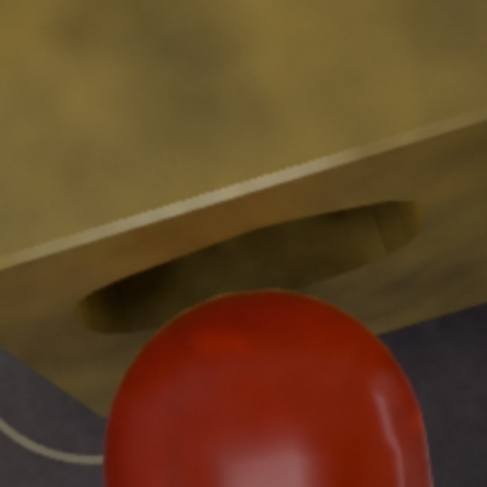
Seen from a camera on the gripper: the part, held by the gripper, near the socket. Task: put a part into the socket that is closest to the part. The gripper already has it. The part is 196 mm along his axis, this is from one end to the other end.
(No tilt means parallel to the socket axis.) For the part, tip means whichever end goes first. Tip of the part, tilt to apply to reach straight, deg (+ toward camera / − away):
-2°
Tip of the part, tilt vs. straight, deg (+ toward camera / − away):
2°
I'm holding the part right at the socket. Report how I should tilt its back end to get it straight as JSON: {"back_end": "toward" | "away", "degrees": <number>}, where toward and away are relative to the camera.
{"back_end": "toward", "degrees": 2}
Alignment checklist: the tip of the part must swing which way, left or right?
left
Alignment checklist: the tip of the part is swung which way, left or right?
right
